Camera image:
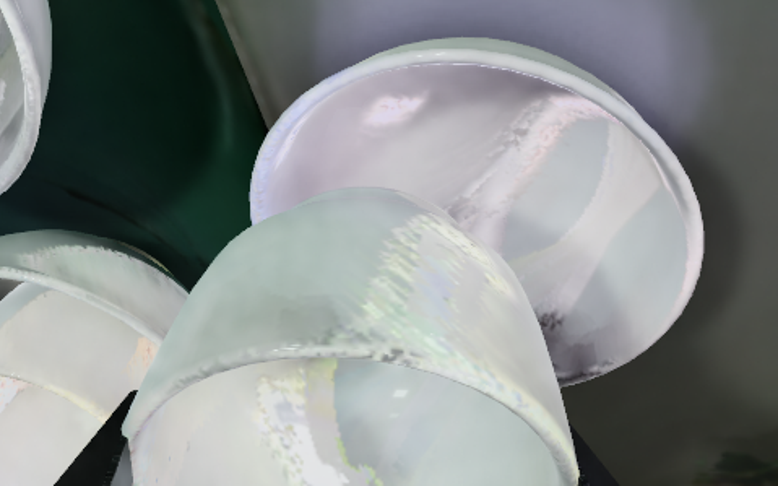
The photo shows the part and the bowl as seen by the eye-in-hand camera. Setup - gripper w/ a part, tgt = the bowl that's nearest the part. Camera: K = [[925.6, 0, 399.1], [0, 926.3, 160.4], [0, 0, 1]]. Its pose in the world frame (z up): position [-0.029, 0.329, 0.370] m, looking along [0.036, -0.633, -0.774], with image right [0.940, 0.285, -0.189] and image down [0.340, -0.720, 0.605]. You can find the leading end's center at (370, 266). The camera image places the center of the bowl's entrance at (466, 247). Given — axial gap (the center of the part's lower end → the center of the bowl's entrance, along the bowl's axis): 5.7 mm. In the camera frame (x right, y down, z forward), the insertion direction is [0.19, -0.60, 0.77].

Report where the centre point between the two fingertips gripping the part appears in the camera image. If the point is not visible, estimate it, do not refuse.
(350, 403)

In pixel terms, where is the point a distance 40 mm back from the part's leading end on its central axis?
(352, 442)

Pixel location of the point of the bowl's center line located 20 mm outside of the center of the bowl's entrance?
(451, 323)

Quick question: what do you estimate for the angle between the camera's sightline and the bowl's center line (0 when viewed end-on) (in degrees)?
43°

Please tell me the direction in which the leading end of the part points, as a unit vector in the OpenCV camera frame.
[0.05, -0.62, 0.78]

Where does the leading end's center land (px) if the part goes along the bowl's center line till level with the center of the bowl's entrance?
(377, 246)

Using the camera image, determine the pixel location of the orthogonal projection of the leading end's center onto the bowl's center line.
(462, 268)

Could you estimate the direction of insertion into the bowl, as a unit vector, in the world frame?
[0.00, 0.00, -1.00]

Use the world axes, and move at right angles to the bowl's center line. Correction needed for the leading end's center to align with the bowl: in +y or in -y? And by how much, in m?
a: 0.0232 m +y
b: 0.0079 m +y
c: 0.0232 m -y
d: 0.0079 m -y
b

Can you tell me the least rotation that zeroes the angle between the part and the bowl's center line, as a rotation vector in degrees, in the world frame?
[2, -8, 0]

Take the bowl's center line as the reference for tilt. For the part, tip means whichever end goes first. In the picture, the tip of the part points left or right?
left

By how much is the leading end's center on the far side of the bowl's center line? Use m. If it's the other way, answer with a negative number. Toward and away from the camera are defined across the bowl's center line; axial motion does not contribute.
0.0057

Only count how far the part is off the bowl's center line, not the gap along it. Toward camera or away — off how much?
5.7 mm away from the camera.

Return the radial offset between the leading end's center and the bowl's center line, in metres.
0.0181 m
